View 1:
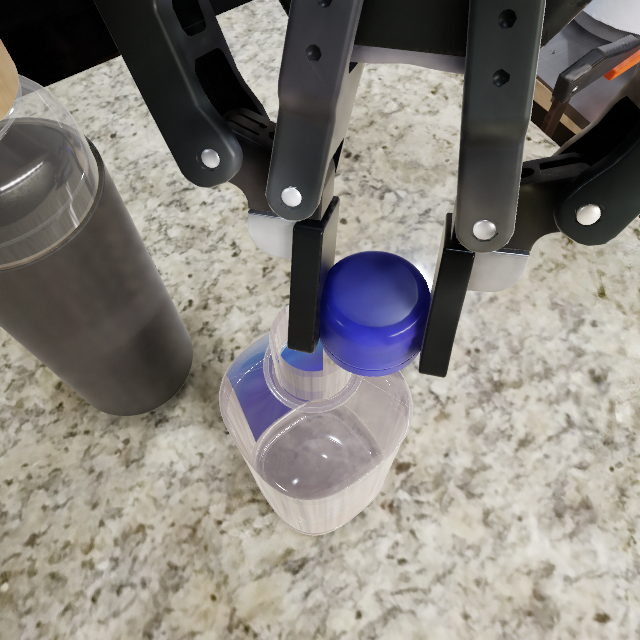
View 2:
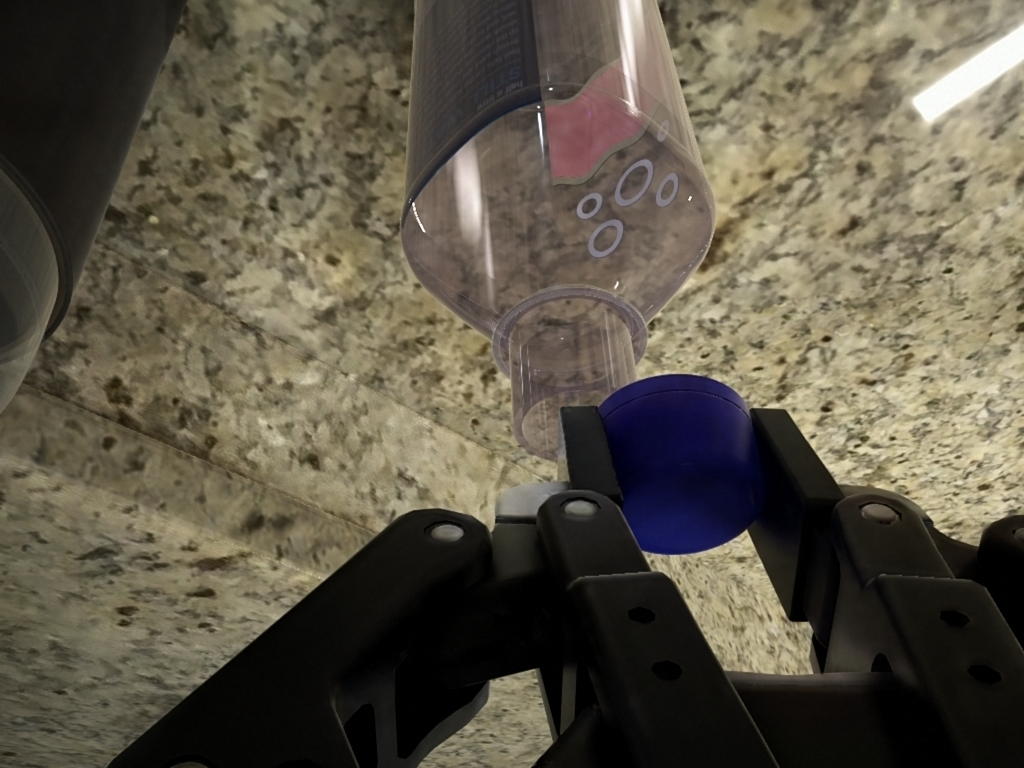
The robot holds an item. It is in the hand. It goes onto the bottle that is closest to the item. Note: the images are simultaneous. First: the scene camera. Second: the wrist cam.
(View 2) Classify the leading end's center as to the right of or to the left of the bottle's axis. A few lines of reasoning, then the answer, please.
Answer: Leading end at [668, 428], bottle at [578, 425]
Gap along the axis ≈ 4.2 mm
Pushed straight on, it lands at [665, 410]
Its miss has a component of 88.1 px to the right
Scale that way ≈ 5.27 px/mm
Offset = 88.1 / 5.27 = 16.7 mm
=> right

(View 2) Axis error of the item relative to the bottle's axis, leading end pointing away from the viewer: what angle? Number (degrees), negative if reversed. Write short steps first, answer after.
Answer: If it were straight, the item would be seen about 54° from end-on
It's seen about 50° from end-on
Its back end leans 54 - 50 = 4° toward the viewer, so its leading end points away from the viewer
=> 4

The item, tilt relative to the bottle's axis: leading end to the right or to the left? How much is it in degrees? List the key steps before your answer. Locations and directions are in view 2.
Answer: Leading end at [668, 428]
10 mm back along its center line: [675, 471]
If it were straight, that would be at [676, 473]
The difference has a component of 1.6 px to the left
At about 5.65 px/mm, that's 1.6 / 5.65 = 0.3 mm
Its back end leans asin(0.3 / 10) = 2° that way, so its leading end points to the right
=> right, 2 degrees

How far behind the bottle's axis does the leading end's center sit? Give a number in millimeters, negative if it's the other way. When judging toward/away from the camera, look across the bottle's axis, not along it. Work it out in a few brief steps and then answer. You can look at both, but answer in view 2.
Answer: View 2: leading end at [668, 428], bottle at [578, 425]
View 1: leading end at [371, 329], bottle at [312, 336]
Let g be the gap along the axis, d the offset away from view 2's camera, and s the offset to the right in view 2
s ≈ 16.7 mm
In view 2 it looks 2.3 mm out along the axis: 0.8 g + 0.6 d - 0.04 s = 2.3
In view 1 it looks 1.3 mm out along the axis: 0.42 g - 0.9 d - 0.07 s = 1.3
Solving: g = 4.3 mm, d = -0.7 mm
=> -0.7

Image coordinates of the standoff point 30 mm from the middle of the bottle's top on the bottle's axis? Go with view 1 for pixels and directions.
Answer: [310, 284]

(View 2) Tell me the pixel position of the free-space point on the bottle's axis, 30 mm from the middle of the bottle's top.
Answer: [593, 565]

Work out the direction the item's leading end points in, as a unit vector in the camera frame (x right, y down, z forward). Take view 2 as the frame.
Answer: [0.00, -0.72, 0.69]

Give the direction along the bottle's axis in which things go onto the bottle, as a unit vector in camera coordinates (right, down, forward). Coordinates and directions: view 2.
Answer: [-0.04, -0.77, 0.64]

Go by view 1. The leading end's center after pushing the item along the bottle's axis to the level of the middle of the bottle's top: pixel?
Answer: [370, 335]

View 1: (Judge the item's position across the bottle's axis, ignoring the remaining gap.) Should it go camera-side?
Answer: Yes.

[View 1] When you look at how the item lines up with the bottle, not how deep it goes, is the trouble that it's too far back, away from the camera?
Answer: Yes
